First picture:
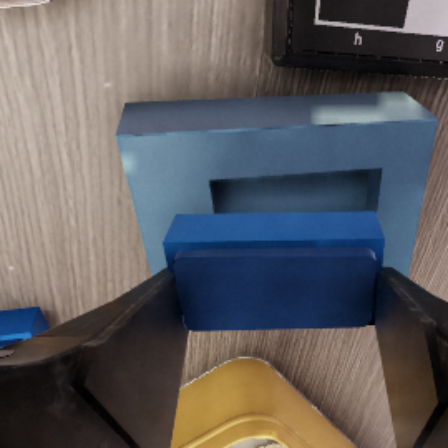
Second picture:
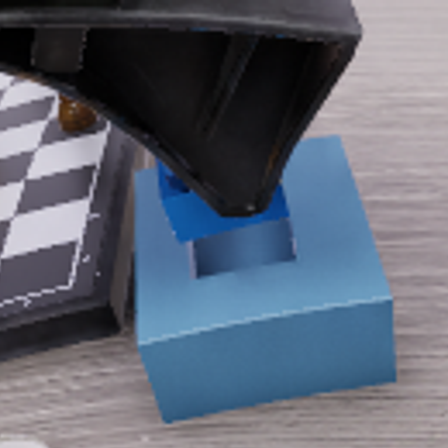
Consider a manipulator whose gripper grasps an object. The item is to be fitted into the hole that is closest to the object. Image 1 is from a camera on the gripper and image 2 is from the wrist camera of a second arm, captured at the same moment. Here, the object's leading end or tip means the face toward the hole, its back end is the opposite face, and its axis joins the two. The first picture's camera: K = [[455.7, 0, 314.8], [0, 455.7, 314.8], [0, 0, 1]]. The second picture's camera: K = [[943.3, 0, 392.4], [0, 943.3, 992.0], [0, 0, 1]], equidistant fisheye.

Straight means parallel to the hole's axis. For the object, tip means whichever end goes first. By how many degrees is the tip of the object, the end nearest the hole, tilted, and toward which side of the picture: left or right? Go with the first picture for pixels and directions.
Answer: 9° to the right

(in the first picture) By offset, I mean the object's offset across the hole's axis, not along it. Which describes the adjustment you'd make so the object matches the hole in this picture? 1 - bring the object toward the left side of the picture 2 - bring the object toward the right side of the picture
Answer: 2

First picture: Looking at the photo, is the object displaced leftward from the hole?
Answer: Yes

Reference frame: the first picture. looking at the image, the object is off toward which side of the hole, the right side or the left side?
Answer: the left side

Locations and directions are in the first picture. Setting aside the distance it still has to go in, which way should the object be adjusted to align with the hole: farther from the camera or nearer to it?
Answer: Farther

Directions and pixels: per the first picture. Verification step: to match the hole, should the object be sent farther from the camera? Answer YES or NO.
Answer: YES

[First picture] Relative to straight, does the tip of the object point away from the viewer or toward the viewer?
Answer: away

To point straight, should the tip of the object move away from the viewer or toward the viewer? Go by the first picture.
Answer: toward
